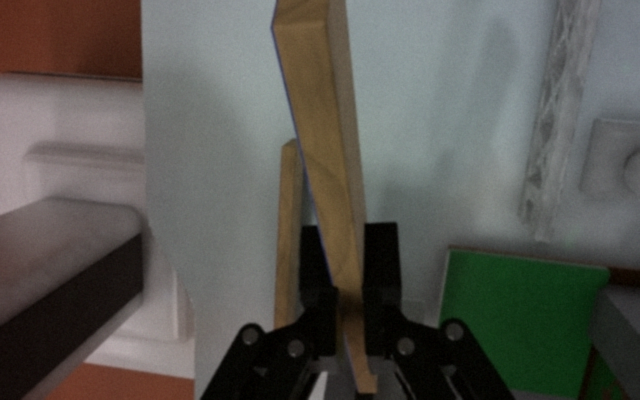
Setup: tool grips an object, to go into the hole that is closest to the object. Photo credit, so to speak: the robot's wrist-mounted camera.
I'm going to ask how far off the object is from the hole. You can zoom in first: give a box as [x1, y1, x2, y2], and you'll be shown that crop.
[250, 120, 530, 400]
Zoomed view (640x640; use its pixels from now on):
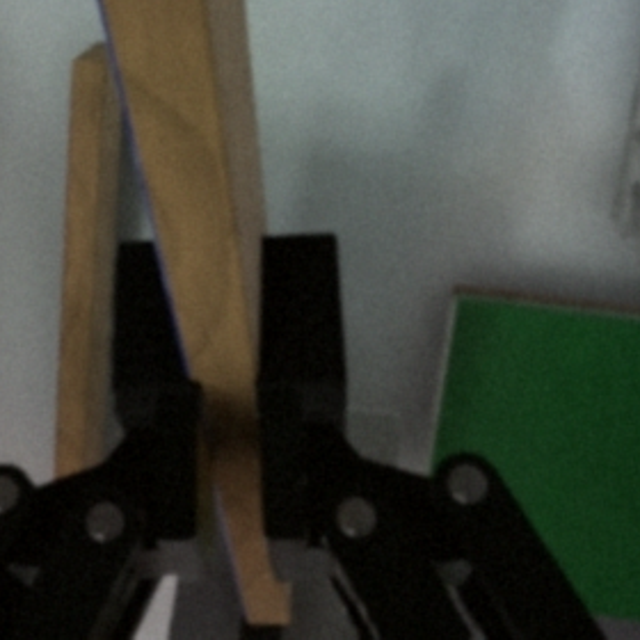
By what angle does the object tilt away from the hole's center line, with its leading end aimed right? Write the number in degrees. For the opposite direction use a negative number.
+5
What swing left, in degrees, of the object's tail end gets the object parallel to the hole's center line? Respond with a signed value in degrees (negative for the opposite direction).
-5
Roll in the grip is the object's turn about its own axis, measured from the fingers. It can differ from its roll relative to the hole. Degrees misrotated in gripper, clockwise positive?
+3°
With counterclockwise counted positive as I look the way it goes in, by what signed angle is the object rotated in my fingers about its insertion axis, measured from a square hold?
-3°
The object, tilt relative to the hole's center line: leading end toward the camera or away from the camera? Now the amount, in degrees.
away, 5 deg
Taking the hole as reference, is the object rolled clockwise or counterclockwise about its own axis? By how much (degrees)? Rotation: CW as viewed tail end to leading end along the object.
counterclockwise, 5 deg
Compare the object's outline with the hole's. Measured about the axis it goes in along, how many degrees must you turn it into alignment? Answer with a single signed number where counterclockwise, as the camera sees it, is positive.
-5 degrees
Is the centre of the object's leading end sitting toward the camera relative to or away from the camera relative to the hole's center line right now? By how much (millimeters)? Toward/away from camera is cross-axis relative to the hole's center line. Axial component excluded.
toward, 0.1 mm
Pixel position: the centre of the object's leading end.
x=269, y=547
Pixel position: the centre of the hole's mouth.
x=267, y=572
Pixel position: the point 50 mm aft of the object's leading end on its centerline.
x=248, y=413
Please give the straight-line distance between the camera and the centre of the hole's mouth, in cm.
20.4 cm
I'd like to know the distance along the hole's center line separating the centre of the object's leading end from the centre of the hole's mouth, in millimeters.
10.2 mm
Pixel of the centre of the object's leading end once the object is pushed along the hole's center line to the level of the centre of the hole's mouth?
x=266, y=573
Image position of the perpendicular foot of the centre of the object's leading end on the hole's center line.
x=270, y=546
